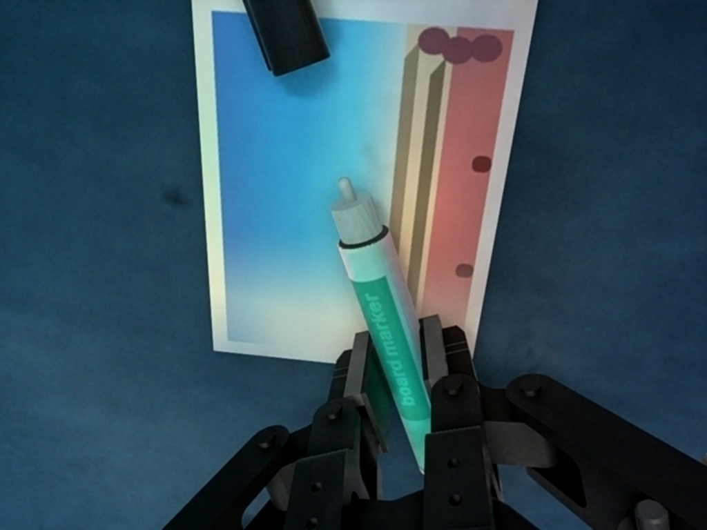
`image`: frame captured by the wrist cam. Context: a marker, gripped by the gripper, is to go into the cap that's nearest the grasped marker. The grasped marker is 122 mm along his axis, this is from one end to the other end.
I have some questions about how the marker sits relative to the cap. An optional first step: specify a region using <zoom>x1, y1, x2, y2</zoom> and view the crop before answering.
<zoom>150, 0, 510, 360</zoom>
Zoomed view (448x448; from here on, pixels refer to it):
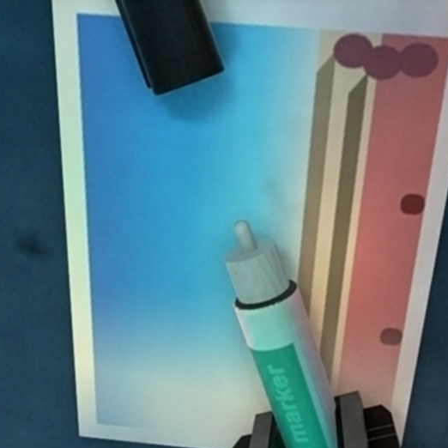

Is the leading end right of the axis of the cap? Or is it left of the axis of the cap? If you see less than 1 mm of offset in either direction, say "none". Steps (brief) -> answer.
Leading end at (239, 219), cap at (190, 84)
Gap along the axis ≈ 30.5 mm
Pushed straight in, it lands at (192, 83)
Its miss has a component of 1.8 px right
Scale that way ≈ 4.68 px/mm
Offset = 1.8 / 4.68 = 0.4 mm
So: none

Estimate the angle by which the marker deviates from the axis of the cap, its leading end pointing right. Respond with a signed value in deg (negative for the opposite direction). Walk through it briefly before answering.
Leading end at (239, 219)
50 mm back along its center line: (301, 400)
If it were straight, that would be at (303, 404)
The difference has a component of 1.0 px left
At about 3.92 px/mm, that's 1.0 / 3.92 = 0.3 mm
Its back end leans asin(0.3 / 50) = 0° that way
So: 0

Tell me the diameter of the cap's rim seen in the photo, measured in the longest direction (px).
65 px

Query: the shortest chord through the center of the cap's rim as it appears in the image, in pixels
1 px

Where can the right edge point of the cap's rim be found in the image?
(221, 72)
